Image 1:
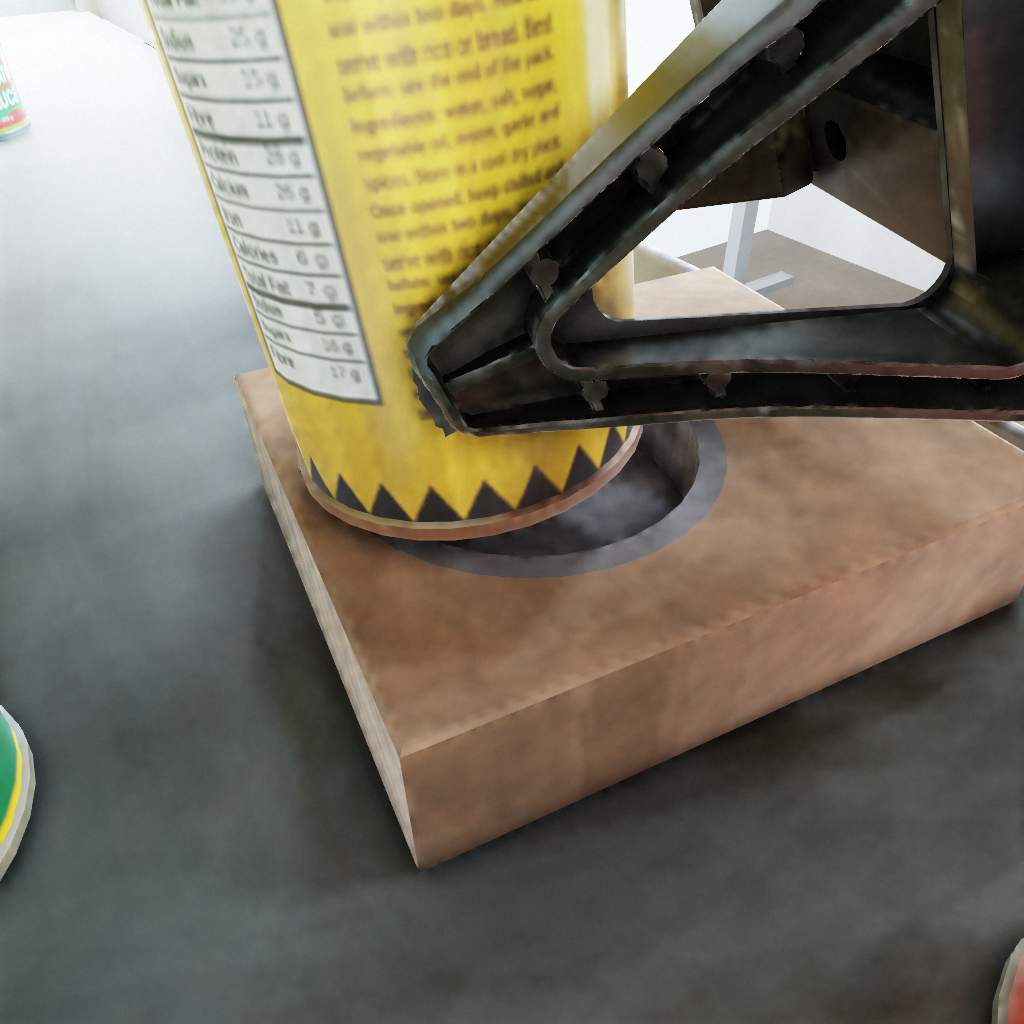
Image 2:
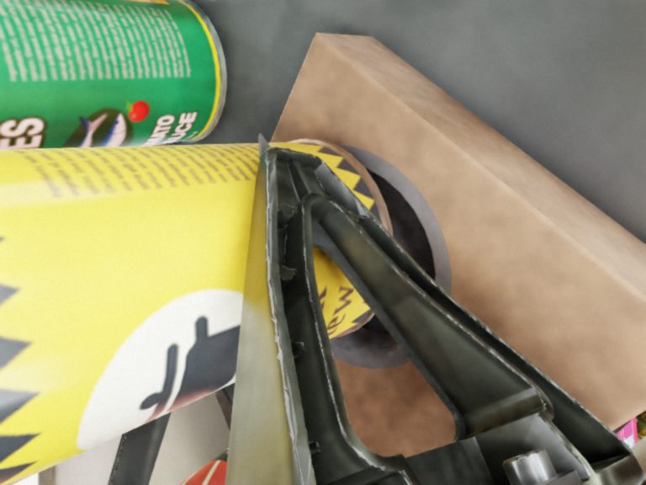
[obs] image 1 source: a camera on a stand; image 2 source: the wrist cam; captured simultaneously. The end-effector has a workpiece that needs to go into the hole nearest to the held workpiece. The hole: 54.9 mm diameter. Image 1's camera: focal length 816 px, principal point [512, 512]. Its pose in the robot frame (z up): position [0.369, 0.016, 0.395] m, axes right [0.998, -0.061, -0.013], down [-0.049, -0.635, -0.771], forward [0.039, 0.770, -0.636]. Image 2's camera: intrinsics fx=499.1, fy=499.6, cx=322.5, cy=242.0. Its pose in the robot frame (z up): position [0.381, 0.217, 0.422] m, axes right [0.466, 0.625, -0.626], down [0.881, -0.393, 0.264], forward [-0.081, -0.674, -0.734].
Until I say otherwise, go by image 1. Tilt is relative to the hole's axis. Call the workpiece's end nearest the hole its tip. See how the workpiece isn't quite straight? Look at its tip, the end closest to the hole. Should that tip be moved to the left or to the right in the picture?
Left
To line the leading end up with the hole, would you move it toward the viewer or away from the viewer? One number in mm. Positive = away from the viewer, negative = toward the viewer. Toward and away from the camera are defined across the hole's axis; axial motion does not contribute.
+2
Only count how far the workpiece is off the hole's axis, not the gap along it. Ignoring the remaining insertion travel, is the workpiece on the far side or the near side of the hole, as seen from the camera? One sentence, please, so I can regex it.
It is on the near side.
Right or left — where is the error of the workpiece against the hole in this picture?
Left
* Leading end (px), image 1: [470, 428]
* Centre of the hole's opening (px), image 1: [528, 442]
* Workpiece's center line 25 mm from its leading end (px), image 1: [442, 278]
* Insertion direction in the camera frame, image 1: [0.01, 0.77, 0.64]
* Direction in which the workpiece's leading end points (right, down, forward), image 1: [0.12, 0.76, 0.63]
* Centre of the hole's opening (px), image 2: [343, 261]
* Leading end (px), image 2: [313, 239]
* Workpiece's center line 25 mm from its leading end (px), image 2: [240, 256]
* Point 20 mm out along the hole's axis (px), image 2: [295, 285]
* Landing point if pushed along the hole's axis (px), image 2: [323, 235]
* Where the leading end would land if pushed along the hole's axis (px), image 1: [472, 451]
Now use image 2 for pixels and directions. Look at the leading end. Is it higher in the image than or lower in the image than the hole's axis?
Higher
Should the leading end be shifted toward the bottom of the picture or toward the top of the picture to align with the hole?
Down
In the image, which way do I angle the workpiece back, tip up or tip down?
Tip up
